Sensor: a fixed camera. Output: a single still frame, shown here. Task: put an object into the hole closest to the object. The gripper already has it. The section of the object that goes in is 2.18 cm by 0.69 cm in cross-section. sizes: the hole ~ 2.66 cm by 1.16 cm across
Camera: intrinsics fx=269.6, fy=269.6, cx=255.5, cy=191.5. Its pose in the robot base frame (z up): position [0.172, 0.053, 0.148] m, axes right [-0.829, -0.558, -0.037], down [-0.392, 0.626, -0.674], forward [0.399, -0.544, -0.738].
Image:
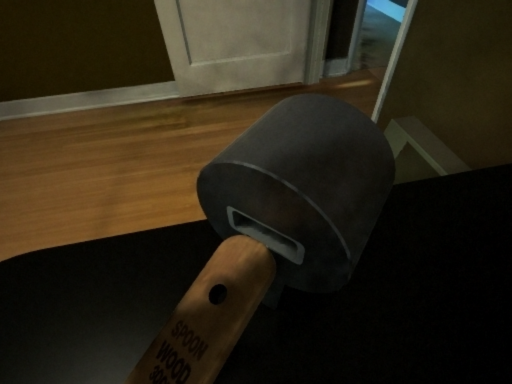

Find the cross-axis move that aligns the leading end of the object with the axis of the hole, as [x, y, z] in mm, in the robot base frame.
[0.0, 0.0, 0.0]
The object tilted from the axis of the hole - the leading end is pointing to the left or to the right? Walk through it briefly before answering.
Leading end at (257, 242)
30 mm back along its center line: (204, 324)
If it were straight, that would be at (198, 319)
The difference has a component of 7.4 px to the right
At about 3.47 px/mm, that's 7.4 / 3.47 = 2.1 mm
Its back end leans asin(2.1 / 30) = 4° that way, so its leading end points to the left
Answer: Left
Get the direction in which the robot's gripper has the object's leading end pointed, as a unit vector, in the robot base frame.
[0.00, -0.98, 0.20]
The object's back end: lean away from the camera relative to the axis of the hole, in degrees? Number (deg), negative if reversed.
11
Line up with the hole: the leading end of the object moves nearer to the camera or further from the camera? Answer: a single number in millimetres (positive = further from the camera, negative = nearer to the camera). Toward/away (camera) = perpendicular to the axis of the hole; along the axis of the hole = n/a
0.0
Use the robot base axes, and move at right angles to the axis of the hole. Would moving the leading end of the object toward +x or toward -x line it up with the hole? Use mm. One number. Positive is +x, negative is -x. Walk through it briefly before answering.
Move to the right ≈ 0.0 mm, along [-0.94, 0.00, -0.35]
Move further from the camera ≈ 0.0 mm, along [0.35, 0.00, -0.94]
x: 0.0 × -0.94 + 0.0 × 0.35 = 0.0 mm
Answer: 0.0
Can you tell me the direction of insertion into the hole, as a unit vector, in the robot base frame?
[0.00, -1.00, 0.00]
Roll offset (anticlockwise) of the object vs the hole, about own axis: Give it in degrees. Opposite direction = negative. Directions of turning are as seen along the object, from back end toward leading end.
12
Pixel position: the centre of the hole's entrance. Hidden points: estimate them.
(263, 234)
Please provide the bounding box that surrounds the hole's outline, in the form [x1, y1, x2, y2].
[231, 208, 298, 261]
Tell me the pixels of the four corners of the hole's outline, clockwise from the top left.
(231, 208), (298, 244), (295, 261), (234, 227)
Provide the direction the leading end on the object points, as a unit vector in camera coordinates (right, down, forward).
[0.54, -0.75, 0.38]
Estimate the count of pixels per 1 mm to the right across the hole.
2.9
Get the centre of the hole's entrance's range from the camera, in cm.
9.6 cm
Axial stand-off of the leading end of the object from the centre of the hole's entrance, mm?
3.5 mm
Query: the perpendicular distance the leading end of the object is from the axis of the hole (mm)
0.1 mm
